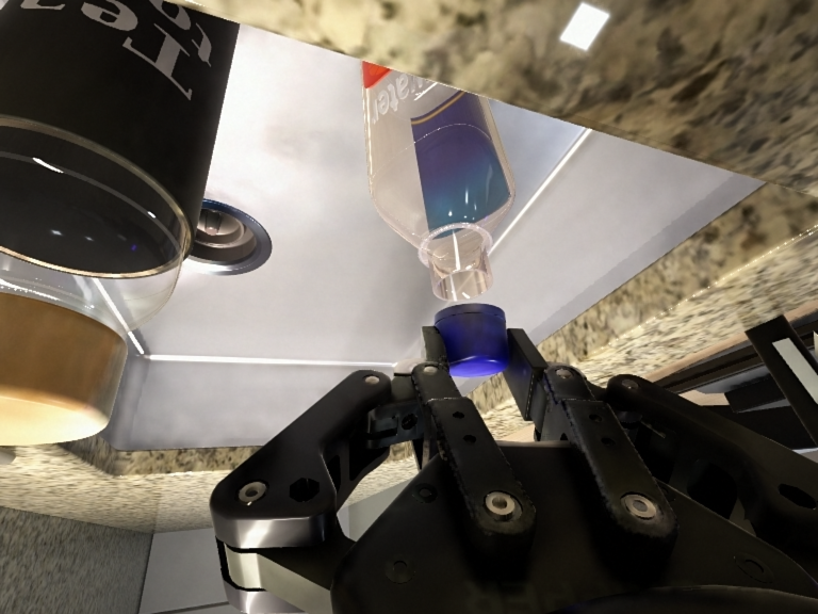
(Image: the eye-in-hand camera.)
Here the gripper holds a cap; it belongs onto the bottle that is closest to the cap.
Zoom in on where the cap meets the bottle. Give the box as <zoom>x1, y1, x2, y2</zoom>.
<zoom>370, 220, 550, 400</zoom>
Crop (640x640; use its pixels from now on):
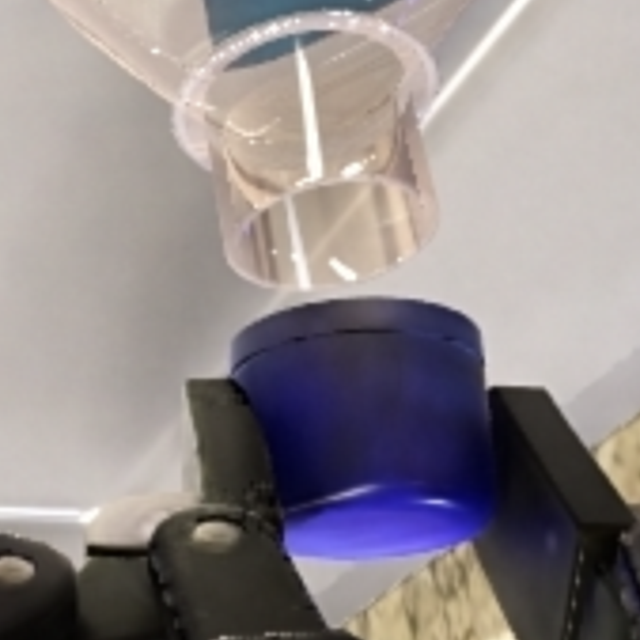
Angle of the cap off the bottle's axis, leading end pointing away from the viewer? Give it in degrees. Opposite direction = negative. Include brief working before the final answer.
If it were straight, the cap would be seen about 63° from end-on
It's seen about 69° from end-on
Its tail end leans 69 - 63 = 6° away from the viewer, so its leading end points toward the viewer
So: -6
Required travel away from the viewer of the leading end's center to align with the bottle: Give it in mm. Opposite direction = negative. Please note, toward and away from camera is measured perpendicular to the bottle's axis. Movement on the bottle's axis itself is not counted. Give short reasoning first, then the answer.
Leading end at [352, 346], bottle at [332, 235]
Gap along the axis ≈ 8.2 mm
Pushed straight on, it lands at [340, 288]
Its miss has a component of 54.0 px away from the viewer
Scale that way ≈ 4.17 px/mm
Offset = 54.0 / 4.17 = 12.9 mm
So: -12.9
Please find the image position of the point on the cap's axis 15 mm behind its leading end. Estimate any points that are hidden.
[361, 465]
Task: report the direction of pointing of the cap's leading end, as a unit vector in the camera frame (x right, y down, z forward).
[-0.01, -0.92, 0.40]
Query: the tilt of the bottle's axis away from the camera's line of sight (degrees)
59
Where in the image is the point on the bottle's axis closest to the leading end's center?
[344, 295]
